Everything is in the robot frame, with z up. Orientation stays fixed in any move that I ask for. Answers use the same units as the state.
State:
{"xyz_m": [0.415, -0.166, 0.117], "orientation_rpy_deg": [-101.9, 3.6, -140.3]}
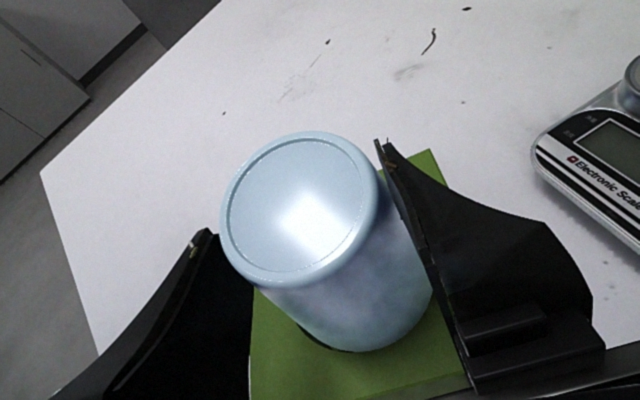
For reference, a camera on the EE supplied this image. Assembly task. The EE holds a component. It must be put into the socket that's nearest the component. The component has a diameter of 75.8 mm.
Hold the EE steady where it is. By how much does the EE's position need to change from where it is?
[0.000, 0.000, 0.000]
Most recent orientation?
[-101.9, 3.6, -140.3]
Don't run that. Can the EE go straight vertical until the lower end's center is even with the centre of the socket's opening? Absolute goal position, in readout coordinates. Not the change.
[0.415, -0.166, 0.110]
